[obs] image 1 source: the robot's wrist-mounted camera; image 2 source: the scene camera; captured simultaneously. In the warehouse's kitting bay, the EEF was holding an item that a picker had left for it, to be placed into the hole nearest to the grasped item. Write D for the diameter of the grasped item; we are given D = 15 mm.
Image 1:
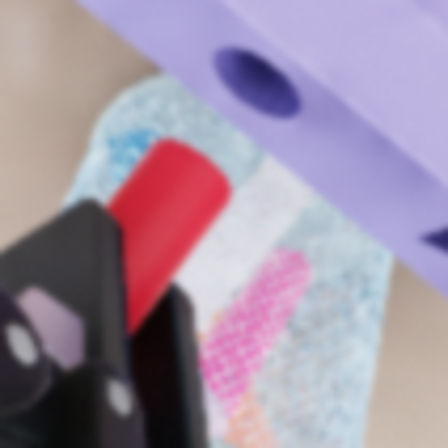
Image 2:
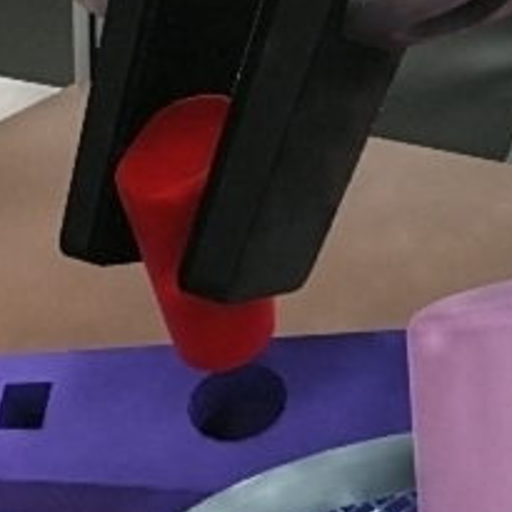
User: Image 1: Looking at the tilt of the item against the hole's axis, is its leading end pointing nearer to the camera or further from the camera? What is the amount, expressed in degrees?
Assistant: 3.0 degrees nearer
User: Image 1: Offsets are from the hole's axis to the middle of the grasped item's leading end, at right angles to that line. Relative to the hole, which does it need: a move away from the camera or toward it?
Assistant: away
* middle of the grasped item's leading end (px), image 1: [196, 165]
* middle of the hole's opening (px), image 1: [256, 83]
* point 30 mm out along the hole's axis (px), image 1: [154, 228]
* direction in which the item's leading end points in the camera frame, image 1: [0.59, -0.79, 0.19]
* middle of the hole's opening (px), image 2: [235, 401]
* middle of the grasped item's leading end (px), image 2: [224, 335]
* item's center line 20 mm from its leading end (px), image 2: [204, 255]
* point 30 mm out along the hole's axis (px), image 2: [218, 295]
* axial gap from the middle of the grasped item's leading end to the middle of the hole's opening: 18.1 mm
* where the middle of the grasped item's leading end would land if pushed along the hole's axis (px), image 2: [234, 394]
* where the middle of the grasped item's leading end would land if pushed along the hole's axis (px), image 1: [257, 78]
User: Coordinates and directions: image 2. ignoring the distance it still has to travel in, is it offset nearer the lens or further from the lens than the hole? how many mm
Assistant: further from the lens, 1.7 mm
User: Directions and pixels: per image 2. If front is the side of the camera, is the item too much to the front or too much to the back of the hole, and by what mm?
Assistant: Too much to the back, 1.7 mm.
